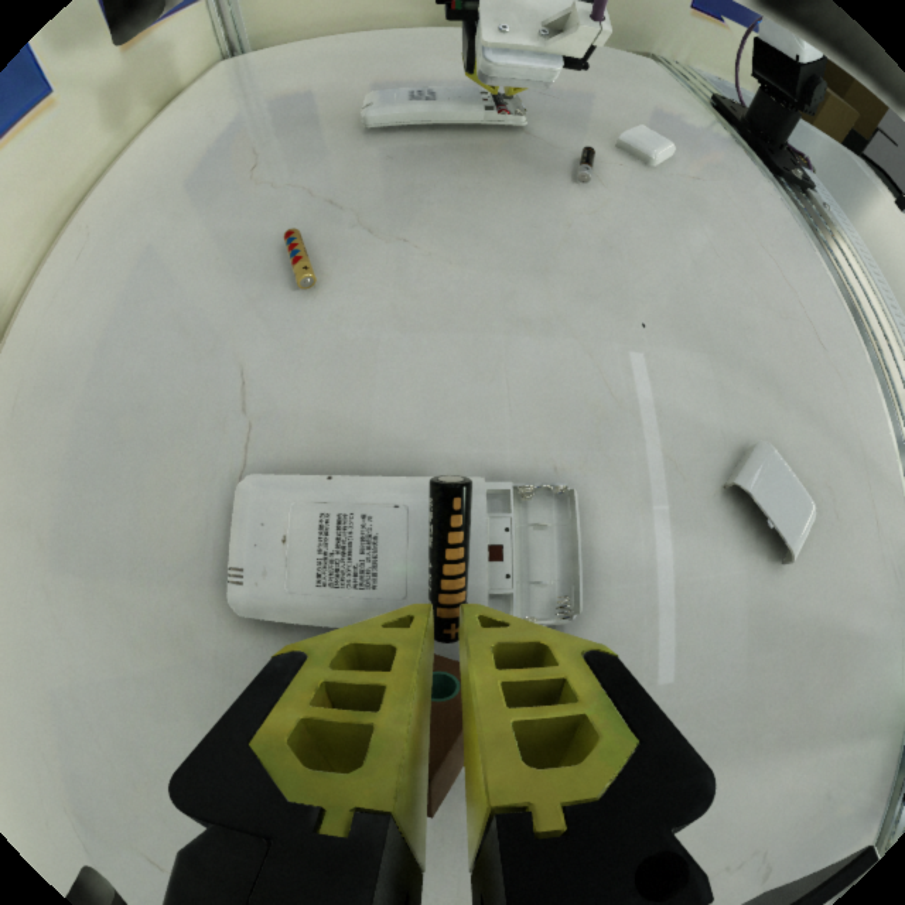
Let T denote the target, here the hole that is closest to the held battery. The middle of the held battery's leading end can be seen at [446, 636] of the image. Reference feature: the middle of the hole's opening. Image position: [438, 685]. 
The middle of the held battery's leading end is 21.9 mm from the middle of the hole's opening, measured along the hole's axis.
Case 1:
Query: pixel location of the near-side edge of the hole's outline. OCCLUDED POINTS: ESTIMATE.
[438, 698]
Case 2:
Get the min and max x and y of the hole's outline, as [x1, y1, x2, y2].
[420, 673, 456, 698]
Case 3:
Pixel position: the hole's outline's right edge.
[456, 685]
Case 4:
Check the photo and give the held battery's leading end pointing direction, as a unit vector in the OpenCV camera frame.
[-0.03, 0.98, 0.17]
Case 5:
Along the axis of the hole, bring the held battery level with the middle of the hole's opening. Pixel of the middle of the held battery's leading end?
[446, 689]
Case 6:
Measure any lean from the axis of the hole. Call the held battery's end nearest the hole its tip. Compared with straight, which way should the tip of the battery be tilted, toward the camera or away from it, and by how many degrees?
Away from the camera, 4°
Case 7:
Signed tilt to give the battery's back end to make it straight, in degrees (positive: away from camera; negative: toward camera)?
-4°
